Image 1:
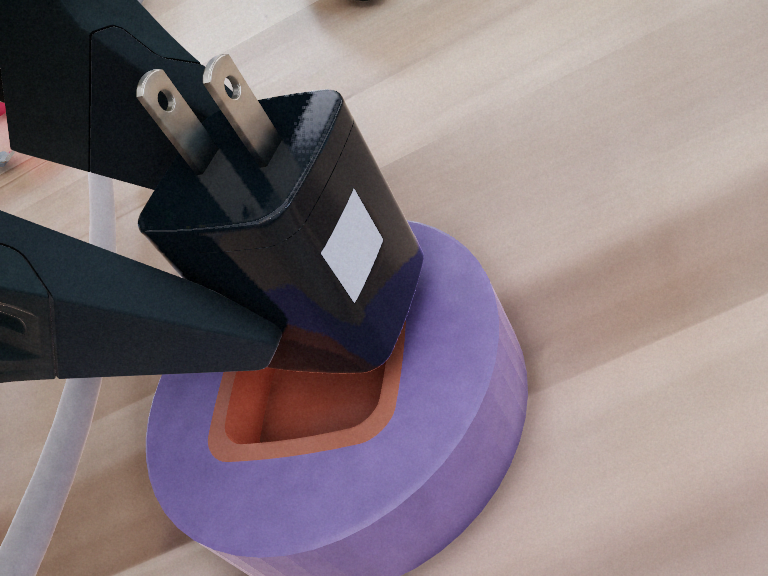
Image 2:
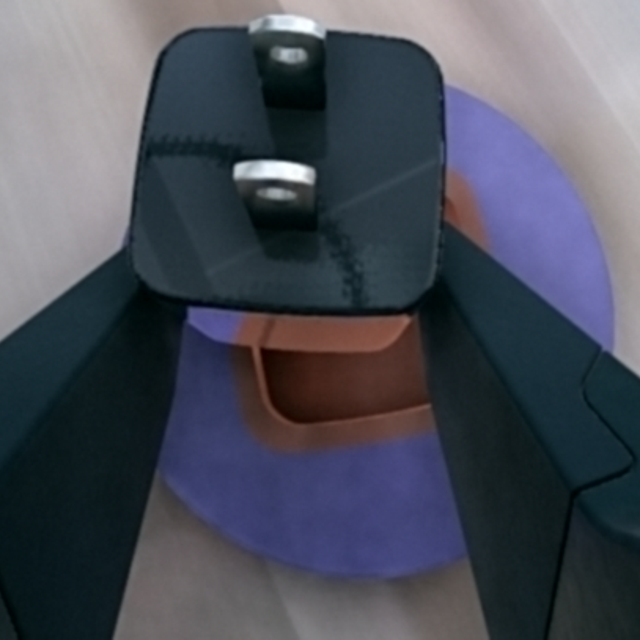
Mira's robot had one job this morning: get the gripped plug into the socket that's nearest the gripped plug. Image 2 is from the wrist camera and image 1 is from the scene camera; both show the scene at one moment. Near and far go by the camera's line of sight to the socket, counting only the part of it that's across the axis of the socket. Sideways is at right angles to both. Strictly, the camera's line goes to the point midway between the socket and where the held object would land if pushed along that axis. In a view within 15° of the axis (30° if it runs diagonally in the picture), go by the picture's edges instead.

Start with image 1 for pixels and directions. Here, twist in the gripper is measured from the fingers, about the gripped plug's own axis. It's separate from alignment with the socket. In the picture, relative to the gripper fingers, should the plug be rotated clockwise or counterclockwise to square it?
It should be rotated counterclockwise.

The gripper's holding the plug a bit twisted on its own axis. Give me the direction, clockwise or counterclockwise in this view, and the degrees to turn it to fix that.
Counterclockwise, 5.6°

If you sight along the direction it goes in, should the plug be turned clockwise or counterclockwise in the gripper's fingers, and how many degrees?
Counterclockwise, 5.6 degrees

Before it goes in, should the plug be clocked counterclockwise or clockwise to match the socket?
counterclockwise

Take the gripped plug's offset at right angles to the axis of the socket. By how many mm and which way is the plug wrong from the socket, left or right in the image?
11.4 mm right

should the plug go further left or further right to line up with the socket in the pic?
further left

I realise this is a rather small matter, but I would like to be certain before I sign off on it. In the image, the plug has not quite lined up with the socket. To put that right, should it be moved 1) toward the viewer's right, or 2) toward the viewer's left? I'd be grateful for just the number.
2
